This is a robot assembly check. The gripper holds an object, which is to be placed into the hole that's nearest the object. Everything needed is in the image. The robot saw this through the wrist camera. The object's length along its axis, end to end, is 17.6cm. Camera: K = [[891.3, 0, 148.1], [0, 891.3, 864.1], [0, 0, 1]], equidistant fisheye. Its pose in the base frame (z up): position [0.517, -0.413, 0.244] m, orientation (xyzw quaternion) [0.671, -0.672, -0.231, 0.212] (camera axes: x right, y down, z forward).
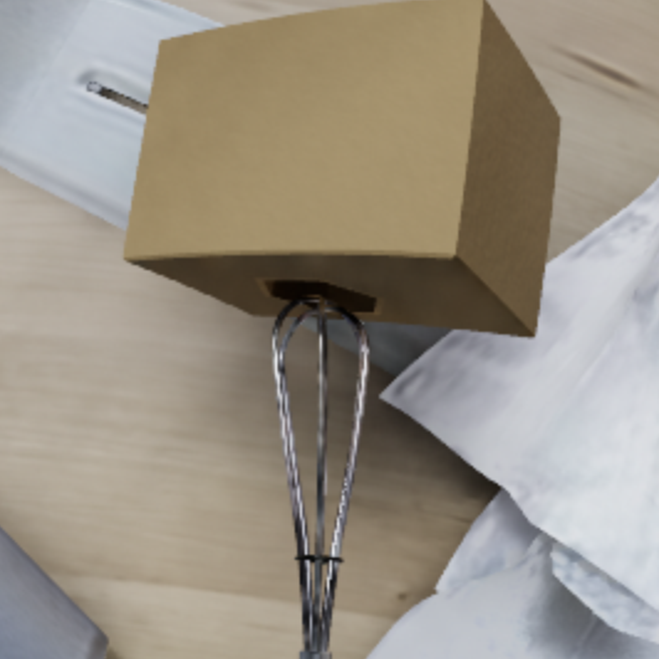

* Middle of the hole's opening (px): [321, 296]
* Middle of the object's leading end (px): [321, 296]
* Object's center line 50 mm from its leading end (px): [317, 567]
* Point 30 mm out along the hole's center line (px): [296, 452]
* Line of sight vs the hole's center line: 76°
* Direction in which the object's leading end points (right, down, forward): [0.02, -0.96, -0.27]
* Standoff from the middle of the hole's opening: 0.6 mm
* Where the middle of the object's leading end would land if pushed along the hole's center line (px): [321, 293]
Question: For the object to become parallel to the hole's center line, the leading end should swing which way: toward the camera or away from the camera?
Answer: Toward
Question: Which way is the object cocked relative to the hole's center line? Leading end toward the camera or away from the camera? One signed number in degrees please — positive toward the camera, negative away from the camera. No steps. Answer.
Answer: -7
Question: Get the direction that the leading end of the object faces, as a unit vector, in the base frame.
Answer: [0.93, -0.02, -0.36]
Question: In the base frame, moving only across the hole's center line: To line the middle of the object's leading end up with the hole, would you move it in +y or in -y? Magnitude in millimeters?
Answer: -y, 0.4 mm
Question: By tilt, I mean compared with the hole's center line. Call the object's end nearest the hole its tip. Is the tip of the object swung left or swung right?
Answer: It's swung left.
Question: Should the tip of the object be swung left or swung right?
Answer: It should be swung right.
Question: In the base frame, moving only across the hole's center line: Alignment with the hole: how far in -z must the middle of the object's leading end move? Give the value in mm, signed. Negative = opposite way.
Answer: 2.7
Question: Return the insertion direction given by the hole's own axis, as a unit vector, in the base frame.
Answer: [0.97, -0.14, -0.22]
